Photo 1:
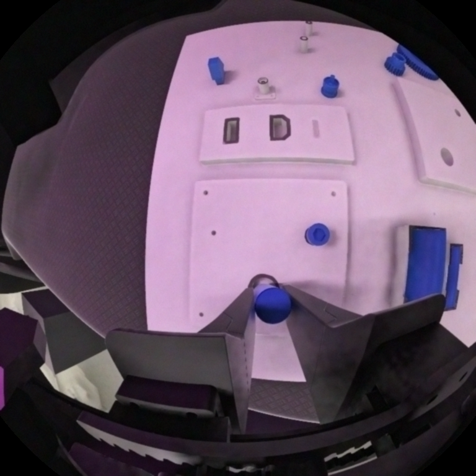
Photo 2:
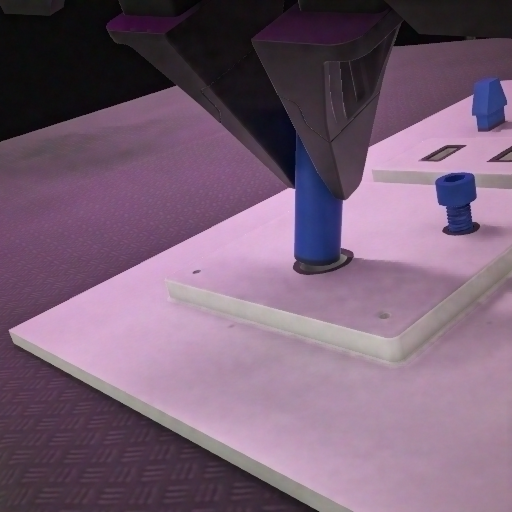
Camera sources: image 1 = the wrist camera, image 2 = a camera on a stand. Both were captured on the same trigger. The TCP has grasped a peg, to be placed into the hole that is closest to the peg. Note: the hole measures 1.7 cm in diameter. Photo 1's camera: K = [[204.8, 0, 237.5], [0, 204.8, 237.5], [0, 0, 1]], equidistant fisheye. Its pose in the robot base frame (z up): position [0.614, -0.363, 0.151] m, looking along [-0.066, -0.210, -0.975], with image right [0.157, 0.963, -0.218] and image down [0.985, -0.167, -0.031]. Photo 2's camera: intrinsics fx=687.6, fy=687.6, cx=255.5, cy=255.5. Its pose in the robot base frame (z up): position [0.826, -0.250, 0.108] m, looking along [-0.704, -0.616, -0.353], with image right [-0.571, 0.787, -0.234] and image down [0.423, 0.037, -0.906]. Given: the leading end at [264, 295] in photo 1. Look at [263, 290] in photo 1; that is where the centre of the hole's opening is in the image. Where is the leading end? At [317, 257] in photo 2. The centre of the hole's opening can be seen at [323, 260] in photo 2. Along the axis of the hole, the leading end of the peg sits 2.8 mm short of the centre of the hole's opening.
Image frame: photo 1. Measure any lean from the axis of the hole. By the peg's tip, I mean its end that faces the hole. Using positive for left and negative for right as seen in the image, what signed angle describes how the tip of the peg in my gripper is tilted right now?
10°

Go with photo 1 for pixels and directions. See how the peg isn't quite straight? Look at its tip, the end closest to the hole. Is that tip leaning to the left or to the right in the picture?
Left
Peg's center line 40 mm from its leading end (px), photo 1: [270, 303]
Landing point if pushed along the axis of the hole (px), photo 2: [318, 264]
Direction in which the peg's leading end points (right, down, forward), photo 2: [0.01, 0.93, 0.37]
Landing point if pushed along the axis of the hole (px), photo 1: [264, 294]
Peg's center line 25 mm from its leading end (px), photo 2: [319, 188]
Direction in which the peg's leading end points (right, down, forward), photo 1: [0.05, 0.18, 0.98]
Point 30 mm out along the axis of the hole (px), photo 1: [258, 302]

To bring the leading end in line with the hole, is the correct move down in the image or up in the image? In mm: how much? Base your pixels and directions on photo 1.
Up, 3.1 mm

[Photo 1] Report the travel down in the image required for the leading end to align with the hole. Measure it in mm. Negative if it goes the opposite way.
-3.1

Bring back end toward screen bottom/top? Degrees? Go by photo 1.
Toward screen bottom, 9°
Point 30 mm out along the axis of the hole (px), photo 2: [305, 180]

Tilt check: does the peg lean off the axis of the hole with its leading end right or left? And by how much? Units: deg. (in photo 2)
Left, 13 degrees

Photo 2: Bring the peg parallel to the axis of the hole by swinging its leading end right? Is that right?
Yes
